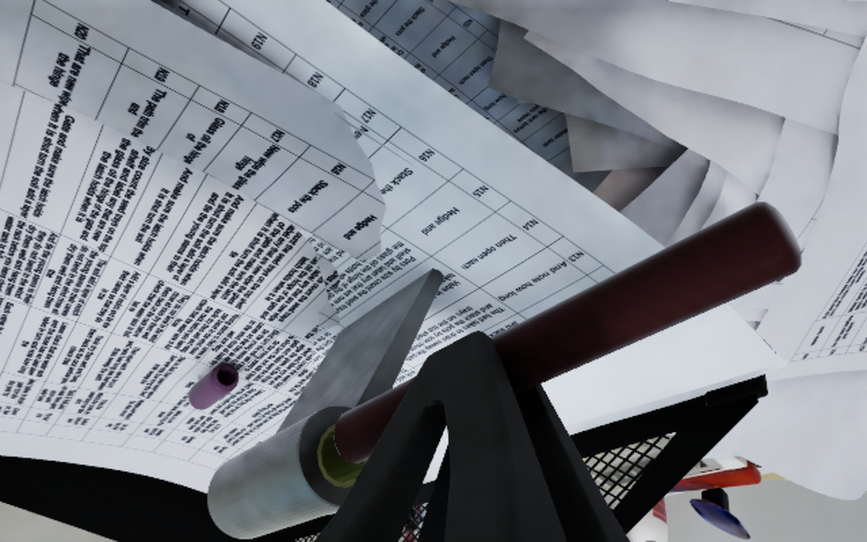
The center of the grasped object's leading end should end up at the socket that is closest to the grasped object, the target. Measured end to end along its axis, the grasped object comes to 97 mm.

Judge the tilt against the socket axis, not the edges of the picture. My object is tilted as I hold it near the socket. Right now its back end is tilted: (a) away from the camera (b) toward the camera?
a
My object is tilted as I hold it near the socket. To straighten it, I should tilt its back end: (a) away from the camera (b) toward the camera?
b
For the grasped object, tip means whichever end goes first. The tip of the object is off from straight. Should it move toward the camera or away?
away
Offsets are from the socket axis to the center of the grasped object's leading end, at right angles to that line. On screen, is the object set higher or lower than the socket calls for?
higher
